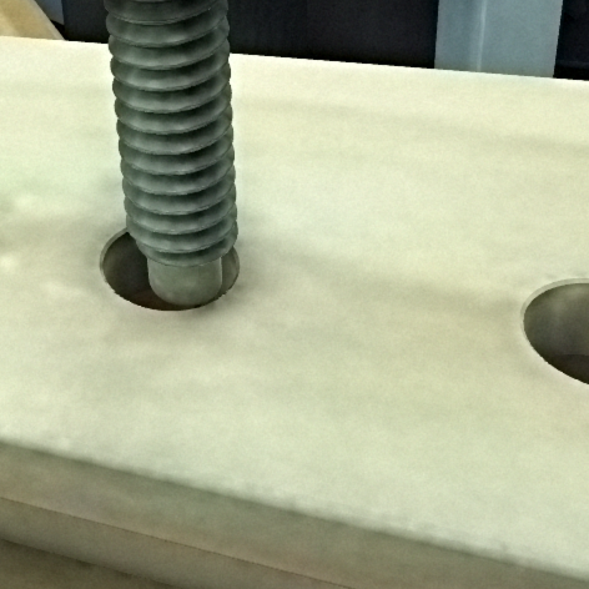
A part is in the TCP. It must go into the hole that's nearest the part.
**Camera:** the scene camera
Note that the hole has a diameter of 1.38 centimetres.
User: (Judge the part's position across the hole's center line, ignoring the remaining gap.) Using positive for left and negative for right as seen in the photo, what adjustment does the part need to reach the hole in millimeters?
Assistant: +1.6 mm
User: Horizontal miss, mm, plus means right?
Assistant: 1.6 mm
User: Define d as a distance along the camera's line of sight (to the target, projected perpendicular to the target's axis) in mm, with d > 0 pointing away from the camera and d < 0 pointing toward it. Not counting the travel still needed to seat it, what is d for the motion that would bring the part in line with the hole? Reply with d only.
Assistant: 3.7
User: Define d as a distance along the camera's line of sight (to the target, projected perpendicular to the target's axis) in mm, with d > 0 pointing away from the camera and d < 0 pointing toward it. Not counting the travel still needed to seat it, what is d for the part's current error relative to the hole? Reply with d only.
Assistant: -3.7
